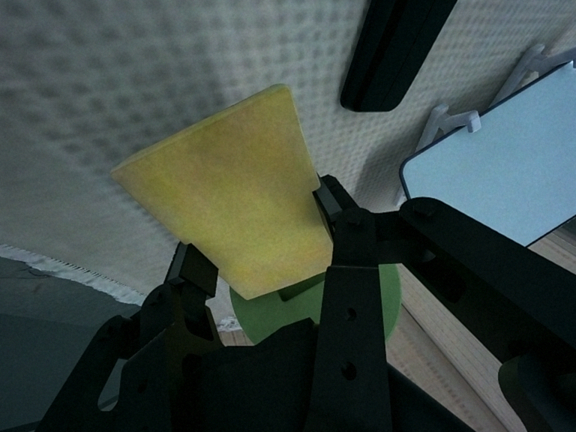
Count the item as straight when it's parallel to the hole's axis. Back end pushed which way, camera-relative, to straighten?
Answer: Toward the camera.

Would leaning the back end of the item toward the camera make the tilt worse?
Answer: No

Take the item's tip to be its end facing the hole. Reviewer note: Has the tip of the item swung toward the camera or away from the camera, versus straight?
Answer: The tip has swung 11° toward the camera.

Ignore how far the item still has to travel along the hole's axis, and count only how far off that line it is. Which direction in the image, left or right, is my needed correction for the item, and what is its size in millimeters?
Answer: Right, 16.3 mm

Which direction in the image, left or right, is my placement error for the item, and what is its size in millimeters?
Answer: Left, 16.3 mm

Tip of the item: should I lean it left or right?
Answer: Left.

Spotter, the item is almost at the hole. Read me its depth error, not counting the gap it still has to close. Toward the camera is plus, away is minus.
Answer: +13.4 mm

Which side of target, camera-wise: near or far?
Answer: Near.

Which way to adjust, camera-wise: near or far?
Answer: Far.

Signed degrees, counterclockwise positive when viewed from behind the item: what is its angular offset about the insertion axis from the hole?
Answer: -15
